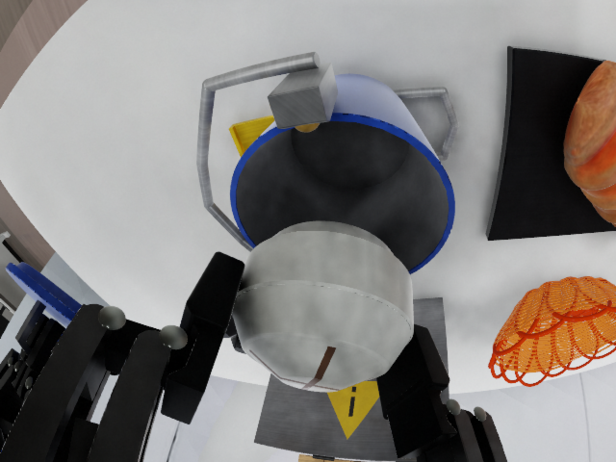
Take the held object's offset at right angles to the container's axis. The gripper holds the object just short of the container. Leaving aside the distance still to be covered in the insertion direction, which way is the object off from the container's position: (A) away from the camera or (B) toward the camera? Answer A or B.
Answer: A
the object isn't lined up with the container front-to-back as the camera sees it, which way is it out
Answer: back, away from the camera
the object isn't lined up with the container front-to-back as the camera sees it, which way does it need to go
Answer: forward, toward the camera
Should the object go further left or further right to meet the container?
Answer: right
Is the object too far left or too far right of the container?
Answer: left
